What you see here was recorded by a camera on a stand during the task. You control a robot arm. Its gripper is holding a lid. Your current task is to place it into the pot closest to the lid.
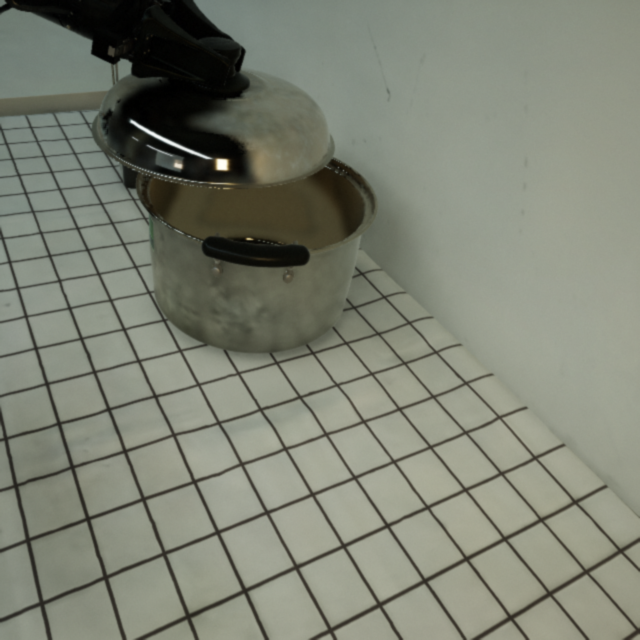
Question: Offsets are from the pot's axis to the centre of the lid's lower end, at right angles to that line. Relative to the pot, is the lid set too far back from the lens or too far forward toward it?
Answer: Too far back from the lens, 15.1 mm.
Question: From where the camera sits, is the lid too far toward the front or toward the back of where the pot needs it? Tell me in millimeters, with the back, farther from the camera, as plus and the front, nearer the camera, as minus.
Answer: +15.1 mm
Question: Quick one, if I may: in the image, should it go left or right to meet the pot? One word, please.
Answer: right
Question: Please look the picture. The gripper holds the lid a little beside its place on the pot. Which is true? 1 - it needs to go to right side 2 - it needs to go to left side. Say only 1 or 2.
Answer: 1
